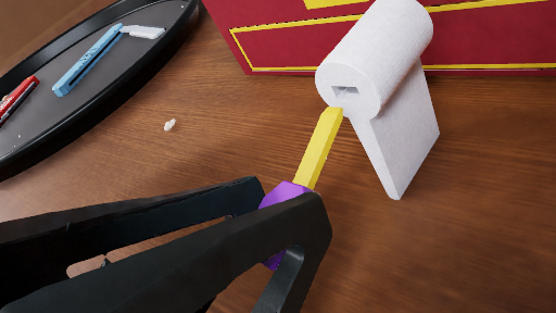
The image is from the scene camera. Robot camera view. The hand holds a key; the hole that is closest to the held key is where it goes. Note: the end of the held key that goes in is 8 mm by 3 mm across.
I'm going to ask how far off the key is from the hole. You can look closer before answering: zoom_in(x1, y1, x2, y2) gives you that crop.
zoom_in(210, 50, 380, 220)
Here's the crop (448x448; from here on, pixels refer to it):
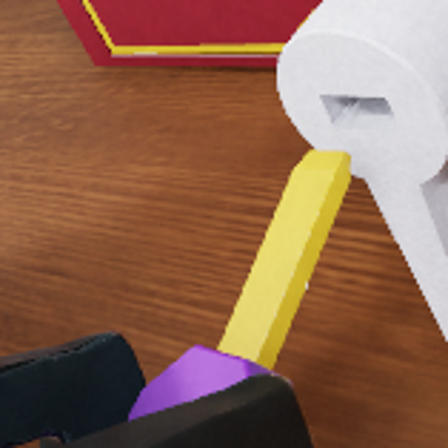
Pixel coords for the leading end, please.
(331, 151)
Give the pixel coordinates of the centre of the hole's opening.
(359, 113)
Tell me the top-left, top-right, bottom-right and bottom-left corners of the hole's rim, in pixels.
(318, 94), (386, 97), (401, 132), (333, 127)
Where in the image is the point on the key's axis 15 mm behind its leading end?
(283, 265)
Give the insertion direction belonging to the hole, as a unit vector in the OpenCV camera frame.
[0.57, -0.70, 0.42]
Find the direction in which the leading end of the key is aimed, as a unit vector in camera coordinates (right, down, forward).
[0.39, -0.91, 0.13]
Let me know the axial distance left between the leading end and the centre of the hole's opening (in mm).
7
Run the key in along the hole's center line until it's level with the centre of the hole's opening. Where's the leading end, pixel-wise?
(359, 115)
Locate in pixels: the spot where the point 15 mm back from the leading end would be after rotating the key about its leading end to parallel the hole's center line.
(263, 237)
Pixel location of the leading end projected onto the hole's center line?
(330, 149)
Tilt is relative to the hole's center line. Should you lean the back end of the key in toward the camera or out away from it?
toward
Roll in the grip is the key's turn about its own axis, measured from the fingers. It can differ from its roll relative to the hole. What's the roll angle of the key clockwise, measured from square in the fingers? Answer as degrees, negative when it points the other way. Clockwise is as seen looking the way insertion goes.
-10
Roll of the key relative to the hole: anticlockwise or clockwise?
anticlockwise
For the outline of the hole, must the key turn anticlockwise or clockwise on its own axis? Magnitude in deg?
12 deg clockwise
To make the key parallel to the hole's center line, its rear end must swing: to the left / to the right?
left
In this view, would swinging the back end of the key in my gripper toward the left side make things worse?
No
